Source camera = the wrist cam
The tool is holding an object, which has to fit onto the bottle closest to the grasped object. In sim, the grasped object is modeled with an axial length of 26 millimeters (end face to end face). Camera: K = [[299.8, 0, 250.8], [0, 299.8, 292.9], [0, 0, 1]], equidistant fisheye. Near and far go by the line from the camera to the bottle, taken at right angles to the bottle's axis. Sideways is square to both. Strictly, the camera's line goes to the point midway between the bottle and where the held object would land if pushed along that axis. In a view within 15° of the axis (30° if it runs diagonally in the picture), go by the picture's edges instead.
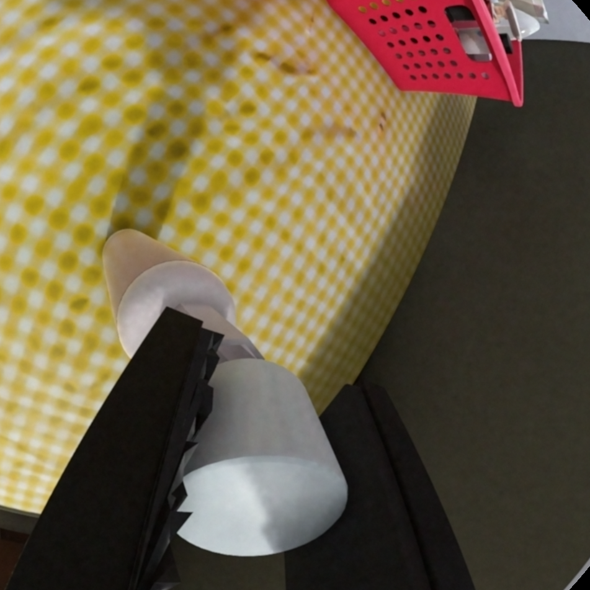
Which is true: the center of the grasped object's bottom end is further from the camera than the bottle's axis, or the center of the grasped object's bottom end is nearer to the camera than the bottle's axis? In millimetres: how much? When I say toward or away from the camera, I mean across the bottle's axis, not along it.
3 mm further

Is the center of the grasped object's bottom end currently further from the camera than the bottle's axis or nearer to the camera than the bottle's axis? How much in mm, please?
3 mm further

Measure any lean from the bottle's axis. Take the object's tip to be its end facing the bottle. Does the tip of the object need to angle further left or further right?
Further left

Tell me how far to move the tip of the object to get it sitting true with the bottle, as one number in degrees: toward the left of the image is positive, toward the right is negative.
20°

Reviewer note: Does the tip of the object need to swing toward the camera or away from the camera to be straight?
The tip needs to swing 21° toward the camera.

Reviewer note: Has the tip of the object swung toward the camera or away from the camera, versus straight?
The tip has swung 21° away from the camera.
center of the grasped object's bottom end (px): (247, 413)
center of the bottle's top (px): (224, 379)
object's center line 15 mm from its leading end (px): (251, 465)
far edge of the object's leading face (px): (273, 452)
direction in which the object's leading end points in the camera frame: [-0.06, -0.22, 0.97]
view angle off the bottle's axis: 43 degrees
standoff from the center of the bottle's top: 8 mm
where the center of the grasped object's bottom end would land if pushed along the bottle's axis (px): (227, 391)
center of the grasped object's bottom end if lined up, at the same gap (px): (244, 401)
